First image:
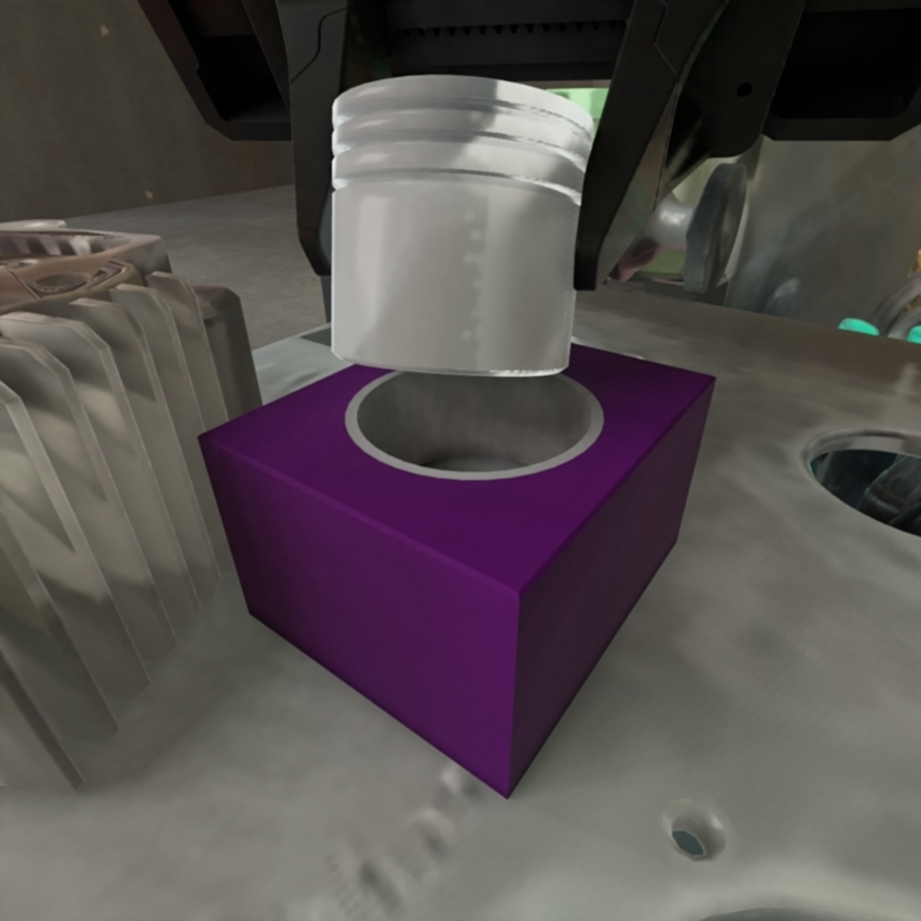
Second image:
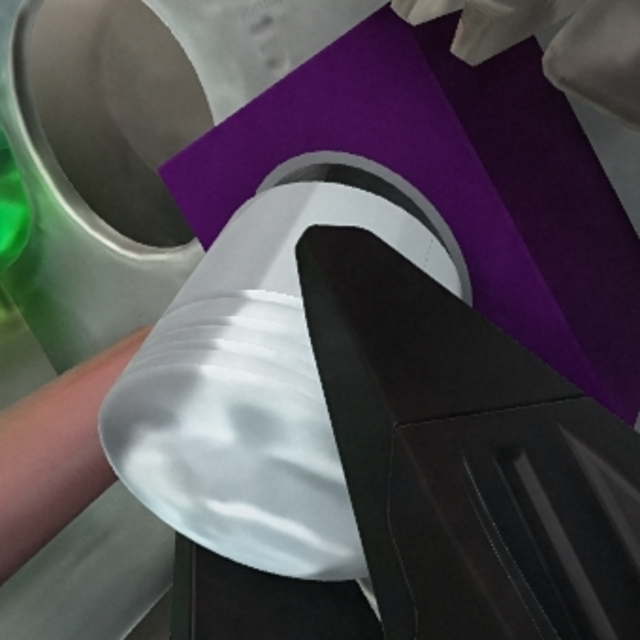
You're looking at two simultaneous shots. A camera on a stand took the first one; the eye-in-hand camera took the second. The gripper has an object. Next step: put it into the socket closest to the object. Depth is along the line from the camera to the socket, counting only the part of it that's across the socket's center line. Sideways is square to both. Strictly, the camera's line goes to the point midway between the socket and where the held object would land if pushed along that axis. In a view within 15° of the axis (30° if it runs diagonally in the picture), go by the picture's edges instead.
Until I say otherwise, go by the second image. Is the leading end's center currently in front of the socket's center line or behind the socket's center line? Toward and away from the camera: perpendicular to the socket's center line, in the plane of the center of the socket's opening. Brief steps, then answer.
The second image: leading end at (337, 285), socket at (349, 276)
The first image: leading end at (450, 361), socket at (473, 407)
Let g be the gap along the axis, d the offset away from the second image's camera, and s the offset downward in the second image
s ≈ 0.0 mm
In the second image it looks 2.6 mm out along the axis: 0.68 g + 0.74 d = 2.6
In the first image it looks 8.8 mm out along the axis: 0.89 g - 0.17 d + 0.43 s = 8.8
Solving: g = 9.0 mm, d = -4.7 mm
Answer: in front

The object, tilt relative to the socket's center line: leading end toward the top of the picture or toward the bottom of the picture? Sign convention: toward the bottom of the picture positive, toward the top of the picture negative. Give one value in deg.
-18

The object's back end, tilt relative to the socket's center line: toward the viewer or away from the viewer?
toward
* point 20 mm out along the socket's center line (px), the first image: (473, 308)
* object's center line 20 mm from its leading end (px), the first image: (456, 252)
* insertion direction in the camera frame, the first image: [0.01, 0.84, 0.54]
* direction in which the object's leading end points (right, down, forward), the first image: [-0.06, 0.97, 0.25]
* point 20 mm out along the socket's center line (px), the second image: (288, 327)
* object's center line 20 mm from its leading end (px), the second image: (302, 367)
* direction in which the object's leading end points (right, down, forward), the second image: [0.27, -0.57, 0.77]
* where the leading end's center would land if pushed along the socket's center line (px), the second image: (363, 264)
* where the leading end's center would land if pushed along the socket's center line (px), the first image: (451, 403)
